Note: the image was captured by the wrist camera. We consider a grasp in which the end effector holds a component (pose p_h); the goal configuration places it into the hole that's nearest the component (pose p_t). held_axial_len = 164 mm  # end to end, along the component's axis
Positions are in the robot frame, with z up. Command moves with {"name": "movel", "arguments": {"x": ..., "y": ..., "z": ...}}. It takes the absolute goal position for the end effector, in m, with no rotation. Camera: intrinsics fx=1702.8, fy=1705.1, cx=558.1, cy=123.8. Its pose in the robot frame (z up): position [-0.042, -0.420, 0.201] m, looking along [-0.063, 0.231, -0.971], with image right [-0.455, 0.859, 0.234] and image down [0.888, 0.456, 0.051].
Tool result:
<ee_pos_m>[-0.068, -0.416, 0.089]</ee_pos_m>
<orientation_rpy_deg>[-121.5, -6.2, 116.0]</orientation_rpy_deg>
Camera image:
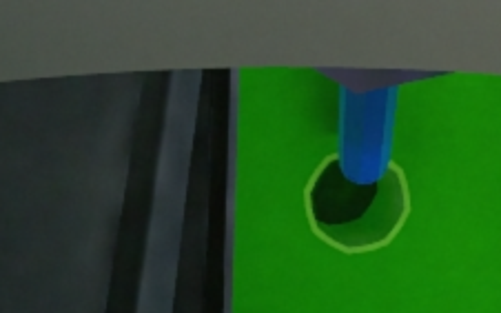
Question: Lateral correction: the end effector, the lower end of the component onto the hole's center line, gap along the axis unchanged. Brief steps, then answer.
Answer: Now at [-0.068, -0.416, 0.089]
Move by [0.003, 0.002, 0.000]
x: -0.068 + 0.003 = -0.065
y: -0.416 + 0.002 = -0.414
z: 0.089 + 0.000 = 0.089
=> {"name": "movel", "arguments": {"x": -0.065, "y": -0.414, "z": 0.089}}
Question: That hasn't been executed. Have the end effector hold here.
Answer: {"name": "movel", "arguments": {"x": -0.068, "y": -0.416, "z": 0.089}}
